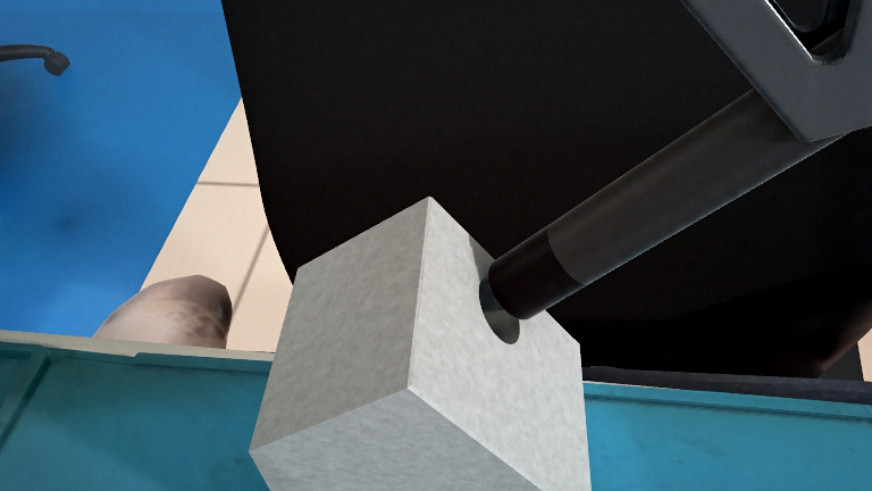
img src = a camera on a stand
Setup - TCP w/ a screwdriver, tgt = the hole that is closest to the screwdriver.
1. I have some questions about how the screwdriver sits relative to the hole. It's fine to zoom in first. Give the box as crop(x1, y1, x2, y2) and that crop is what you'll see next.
crop(360, 50, 740, 430)
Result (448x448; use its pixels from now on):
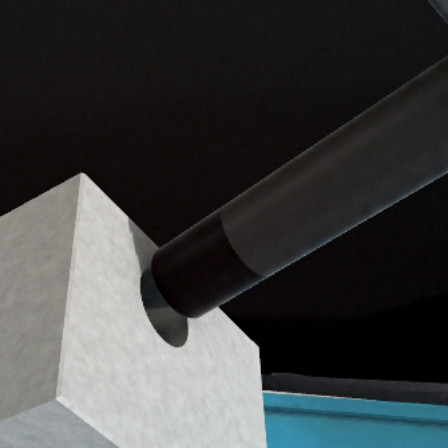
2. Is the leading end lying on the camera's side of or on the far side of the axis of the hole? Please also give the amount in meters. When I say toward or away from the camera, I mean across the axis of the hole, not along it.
0.0031 m to the far side
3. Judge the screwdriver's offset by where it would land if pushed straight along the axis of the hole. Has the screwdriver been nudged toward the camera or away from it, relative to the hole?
Away from it
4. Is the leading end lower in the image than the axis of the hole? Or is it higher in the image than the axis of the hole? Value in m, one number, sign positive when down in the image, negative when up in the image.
-0.0033
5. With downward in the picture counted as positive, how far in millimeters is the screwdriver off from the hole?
-3.3 mm
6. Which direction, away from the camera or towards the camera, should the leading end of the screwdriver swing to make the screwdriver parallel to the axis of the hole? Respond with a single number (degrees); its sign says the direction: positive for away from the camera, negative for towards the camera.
-3
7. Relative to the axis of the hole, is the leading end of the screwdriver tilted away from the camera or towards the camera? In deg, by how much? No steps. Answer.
3 degrees away
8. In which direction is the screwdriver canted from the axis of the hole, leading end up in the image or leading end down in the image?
Down
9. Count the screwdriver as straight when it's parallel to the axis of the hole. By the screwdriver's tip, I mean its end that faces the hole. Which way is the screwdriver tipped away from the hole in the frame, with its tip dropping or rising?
dropping
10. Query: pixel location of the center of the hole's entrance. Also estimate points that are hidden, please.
(164, 307)
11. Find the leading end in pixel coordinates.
(175, 285)
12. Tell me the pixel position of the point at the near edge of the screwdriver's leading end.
(157, 293)
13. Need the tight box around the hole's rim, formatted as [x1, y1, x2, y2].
[140, 267, 188, 347]
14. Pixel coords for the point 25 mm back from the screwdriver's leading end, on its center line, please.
(271, 225)
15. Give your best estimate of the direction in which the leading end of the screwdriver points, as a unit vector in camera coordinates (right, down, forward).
[-0.70, 0.50, 0.51]
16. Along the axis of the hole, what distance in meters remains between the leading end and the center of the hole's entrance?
0.0028 m
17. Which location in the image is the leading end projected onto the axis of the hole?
(175, 302)
